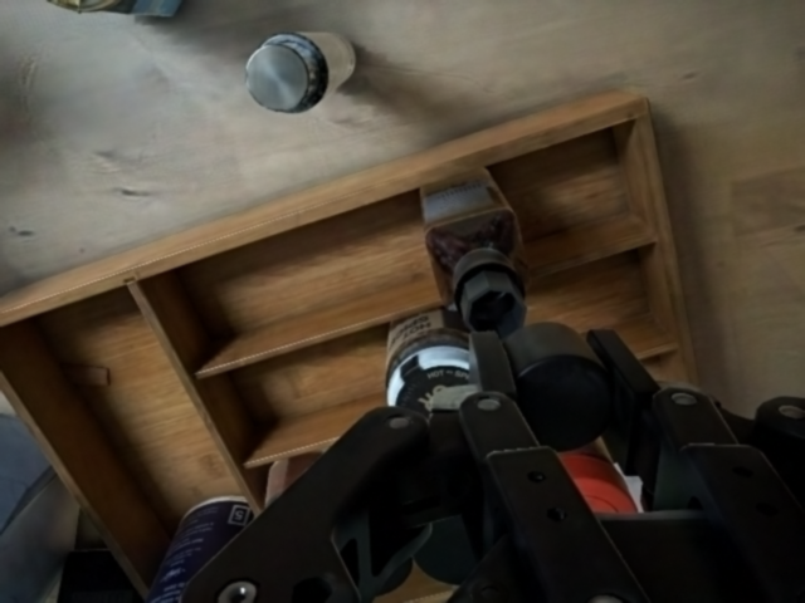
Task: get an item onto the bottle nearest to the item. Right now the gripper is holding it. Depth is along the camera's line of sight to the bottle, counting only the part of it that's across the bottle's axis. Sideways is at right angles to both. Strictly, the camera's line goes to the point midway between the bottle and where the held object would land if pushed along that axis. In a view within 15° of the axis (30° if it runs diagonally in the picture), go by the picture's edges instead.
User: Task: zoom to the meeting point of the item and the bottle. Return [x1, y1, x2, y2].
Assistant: [400, 150, 700, 450]
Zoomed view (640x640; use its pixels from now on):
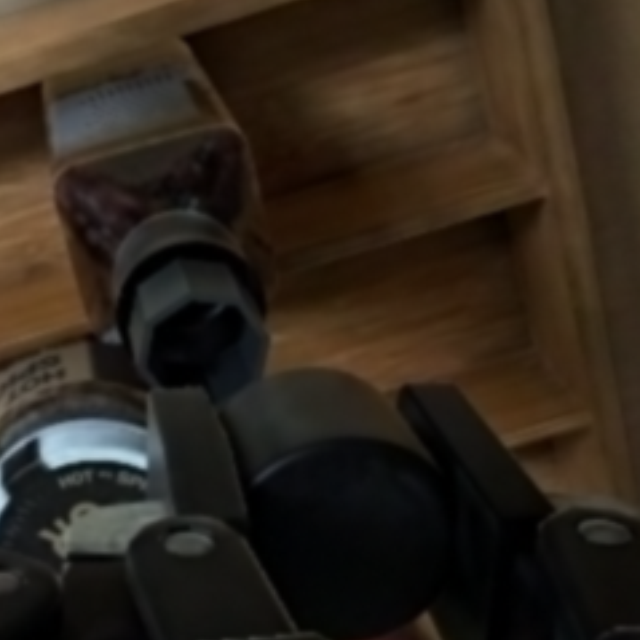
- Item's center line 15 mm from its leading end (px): (332, 523)
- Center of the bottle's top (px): (203, 353)
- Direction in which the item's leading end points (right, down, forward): [-0.01, -0.38, 0.93]
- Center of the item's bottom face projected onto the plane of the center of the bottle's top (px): (242, 313)
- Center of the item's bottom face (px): (304, 461)
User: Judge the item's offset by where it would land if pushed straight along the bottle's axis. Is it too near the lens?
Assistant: Yes
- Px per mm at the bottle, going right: 6.3
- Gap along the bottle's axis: 48.6 mm
